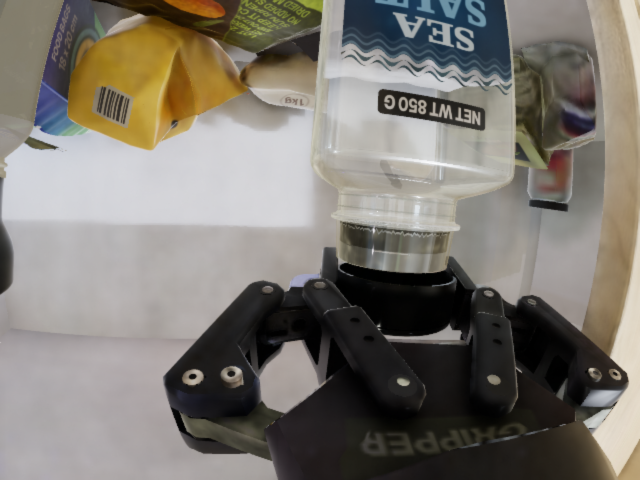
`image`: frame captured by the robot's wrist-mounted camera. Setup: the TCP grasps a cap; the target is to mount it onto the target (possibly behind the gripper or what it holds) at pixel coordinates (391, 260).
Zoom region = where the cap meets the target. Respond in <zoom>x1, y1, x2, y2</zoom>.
<zoom>310, 180, 510, 380</zoom>
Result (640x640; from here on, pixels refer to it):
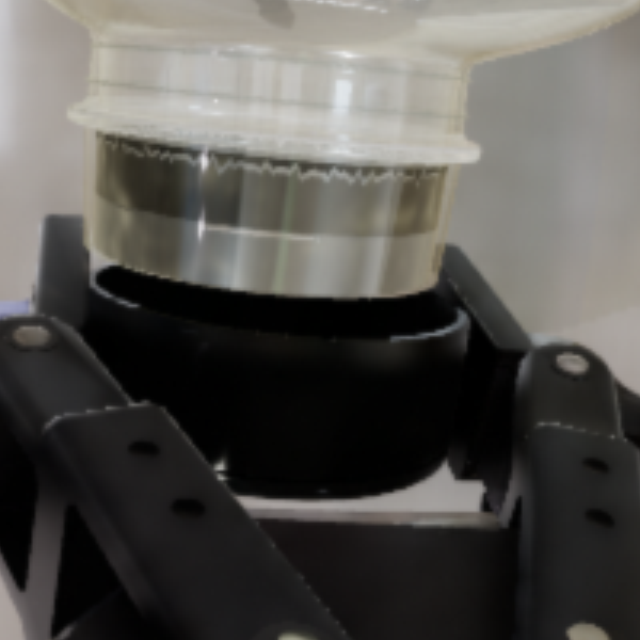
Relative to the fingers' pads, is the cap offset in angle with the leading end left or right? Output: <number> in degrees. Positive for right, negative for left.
0
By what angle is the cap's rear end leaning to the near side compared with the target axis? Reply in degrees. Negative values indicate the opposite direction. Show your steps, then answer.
Leading end at [277, 291]
20 mm back along its center line: [260, 427]
If it were straight, that would be at [259, 426]
The difference has a component of 0.7 px to the near side
At about 2.27 px/mm, that's 0.7 / 2.27 = 0.3 mm
Its rear end leans asin(0.3 / 20) = 1° that way, so its leading end points to the far side
Final answer: +1
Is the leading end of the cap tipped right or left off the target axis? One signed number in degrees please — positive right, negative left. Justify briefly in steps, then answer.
Leading end at [277, 291]
20 mm back along its center line: [260, 427]
If it were straight, that would be at [259, 426]
The difference has a component of 0.9 px right
At about 6.9 px/mm, that's 0.9 / 6.9 = 0.1 mm
Its rear end leans asin(0.1 / 20) = 0° that way
Final answer: 0
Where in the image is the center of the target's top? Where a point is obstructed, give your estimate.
[260, 256]
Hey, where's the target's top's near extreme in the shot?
[254, 294]
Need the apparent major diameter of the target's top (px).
355 px
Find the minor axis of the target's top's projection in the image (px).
64 px
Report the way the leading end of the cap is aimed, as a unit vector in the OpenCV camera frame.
[0.07, -0.99, -0.12]
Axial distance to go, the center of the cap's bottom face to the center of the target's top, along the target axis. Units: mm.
5.2 mm
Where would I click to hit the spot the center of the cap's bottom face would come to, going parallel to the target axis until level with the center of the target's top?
[281, 255]
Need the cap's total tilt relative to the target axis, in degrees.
1°
